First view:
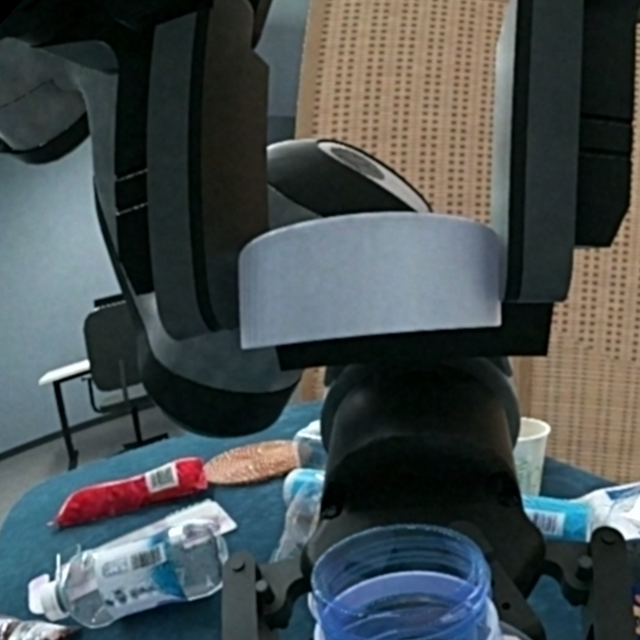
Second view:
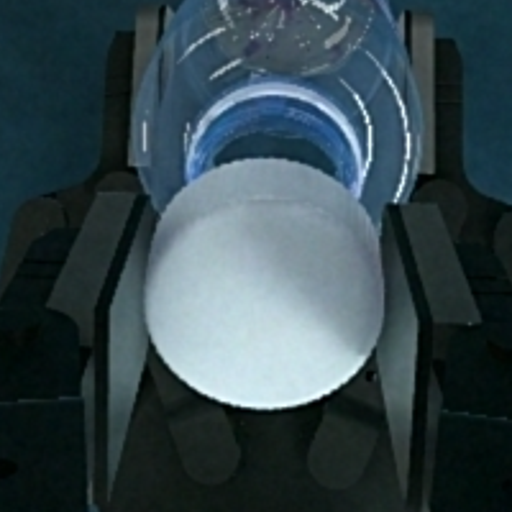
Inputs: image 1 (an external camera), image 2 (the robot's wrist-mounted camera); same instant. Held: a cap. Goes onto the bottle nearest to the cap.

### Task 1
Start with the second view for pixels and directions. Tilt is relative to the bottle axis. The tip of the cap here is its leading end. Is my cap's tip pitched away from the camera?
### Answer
No.
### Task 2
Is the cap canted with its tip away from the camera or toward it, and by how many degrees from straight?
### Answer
Tip toward the camera, 5°
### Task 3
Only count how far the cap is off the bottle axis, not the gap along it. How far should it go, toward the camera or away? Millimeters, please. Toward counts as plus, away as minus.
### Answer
-5.0 mm
